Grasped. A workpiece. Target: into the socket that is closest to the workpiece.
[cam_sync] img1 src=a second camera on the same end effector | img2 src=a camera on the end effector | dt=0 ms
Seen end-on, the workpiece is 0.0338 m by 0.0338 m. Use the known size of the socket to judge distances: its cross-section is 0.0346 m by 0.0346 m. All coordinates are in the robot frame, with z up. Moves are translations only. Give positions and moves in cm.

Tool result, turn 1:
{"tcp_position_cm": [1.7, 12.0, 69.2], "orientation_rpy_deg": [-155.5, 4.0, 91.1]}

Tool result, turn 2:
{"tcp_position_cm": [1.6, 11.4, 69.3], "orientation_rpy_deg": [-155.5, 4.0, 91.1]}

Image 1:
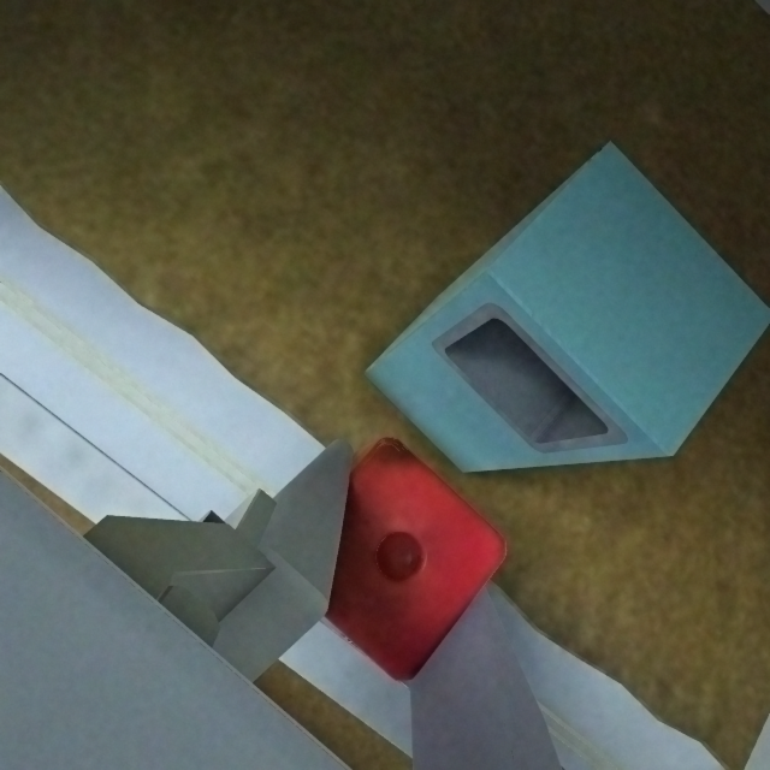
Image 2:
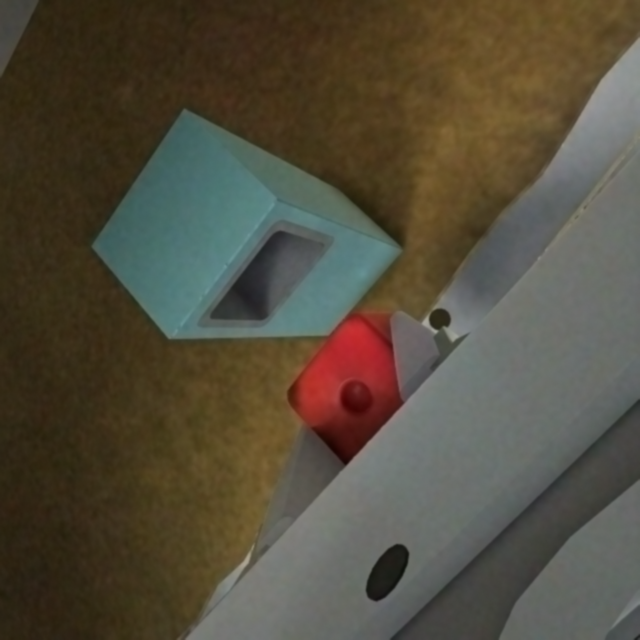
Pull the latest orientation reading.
[-155.5, 4.0, 91.1]
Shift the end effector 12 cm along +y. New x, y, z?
[1.6, 23.4, 69.3]
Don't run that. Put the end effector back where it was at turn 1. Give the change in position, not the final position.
[0.1, 0.6, -0.1]
